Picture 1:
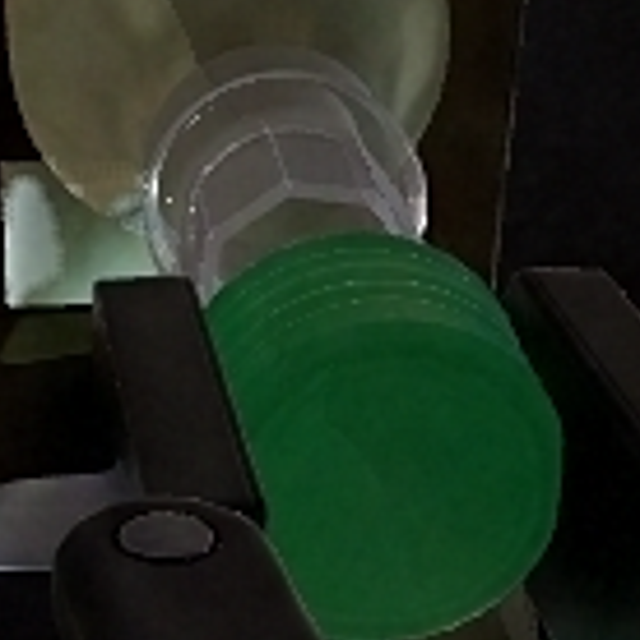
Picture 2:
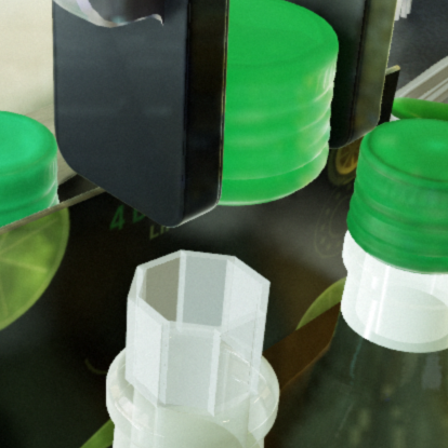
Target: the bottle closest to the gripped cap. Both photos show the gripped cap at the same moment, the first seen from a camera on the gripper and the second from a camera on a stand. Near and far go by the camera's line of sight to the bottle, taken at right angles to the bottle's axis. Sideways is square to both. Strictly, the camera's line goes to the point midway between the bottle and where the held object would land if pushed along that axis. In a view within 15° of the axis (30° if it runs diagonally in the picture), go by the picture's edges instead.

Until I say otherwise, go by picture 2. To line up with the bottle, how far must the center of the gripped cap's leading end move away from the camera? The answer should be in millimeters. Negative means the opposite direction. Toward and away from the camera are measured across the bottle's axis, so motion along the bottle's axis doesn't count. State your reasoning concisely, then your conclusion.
Picture 2: leading end at (225, 159), bottle at (199, 289)
Picture 1: leading end at (341, 379), bottle at (311, 289)
Let g be the gap along the axis, d the offset away from picture 2's camera, and s the offset to the right in picture 2
s ≈ 2.0 mm
In picture 2 it looks 16.7 mm out along the axis: 0.82 g + 0.57 d = 16.7
In picture 1 it looks 0.0 mm across the axis (right is positive): -0.93 d - 0.38 s = 0.0
Solving: g = 20.9 mm, d = -0.8 mm
Final answer: 0.8

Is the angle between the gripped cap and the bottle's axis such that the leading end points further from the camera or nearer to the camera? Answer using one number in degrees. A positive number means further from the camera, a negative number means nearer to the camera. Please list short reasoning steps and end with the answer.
If it were straight, the gripped cap would be seen about 62° from end-on
It's seen about 61° from end-on
Its back end leans 62 - 61 = 1° nearer to the camera, so its leading end points further from the camera
Final answer: 1

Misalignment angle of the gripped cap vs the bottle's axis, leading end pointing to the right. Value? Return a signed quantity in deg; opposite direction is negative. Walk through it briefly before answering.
Leading end at (225, 159)
10 mm back along its center line: (229, 87)
If it were straight, that would be at (231, 87)
The difference has a component of 1.1 px to the left
At about 8.22 px/mm, that's 1.1 / 8.22 = 0.1 mm
Its back end leans asin(0.1 / 10) = 1° that way, so its leading end points to the right
Final answer: 1

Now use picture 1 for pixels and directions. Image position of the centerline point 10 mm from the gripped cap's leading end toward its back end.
(366, 441)

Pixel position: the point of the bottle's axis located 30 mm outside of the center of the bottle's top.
(369, 460)

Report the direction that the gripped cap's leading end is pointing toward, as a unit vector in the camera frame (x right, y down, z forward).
[-0.01, -0.38, 0.92]

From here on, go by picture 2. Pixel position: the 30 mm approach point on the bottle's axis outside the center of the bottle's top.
(214, 90)

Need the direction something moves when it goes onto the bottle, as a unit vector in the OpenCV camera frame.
[-0.03, 0.84, 0.54]

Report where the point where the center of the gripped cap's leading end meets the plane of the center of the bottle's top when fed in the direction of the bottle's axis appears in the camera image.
(214, 293)

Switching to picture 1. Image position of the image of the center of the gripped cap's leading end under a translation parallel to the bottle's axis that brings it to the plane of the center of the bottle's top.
(303, 267)

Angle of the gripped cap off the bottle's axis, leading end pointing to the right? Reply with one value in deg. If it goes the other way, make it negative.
-1
